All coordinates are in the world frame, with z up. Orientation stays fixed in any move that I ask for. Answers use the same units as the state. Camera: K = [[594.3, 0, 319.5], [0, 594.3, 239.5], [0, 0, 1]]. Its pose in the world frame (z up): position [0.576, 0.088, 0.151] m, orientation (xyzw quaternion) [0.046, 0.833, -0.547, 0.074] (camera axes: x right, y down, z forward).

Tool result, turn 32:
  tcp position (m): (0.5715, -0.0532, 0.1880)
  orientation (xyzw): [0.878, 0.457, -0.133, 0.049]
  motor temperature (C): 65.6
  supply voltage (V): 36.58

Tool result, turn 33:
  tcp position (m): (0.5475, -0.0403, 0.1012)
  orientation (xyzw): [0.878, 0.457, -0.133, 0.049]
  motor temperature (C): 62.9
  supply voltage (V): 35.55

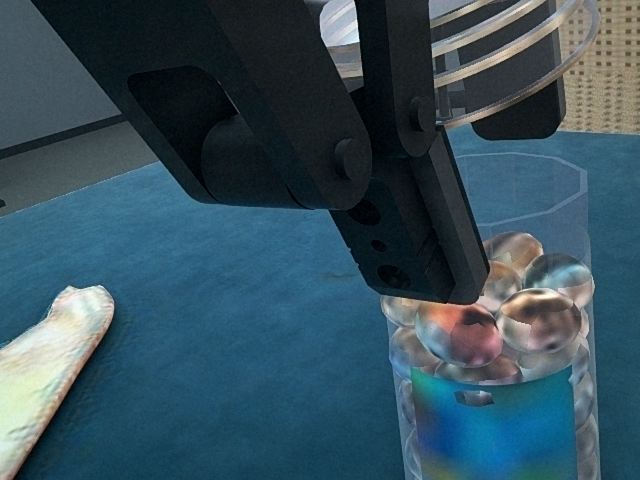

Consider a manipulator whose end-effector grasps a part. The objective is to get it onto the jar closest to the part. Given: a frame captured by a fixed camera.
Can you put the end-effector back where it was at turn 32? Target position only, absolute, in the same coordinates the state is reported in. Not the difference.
(0.5715, -0.0532, 0.1880)
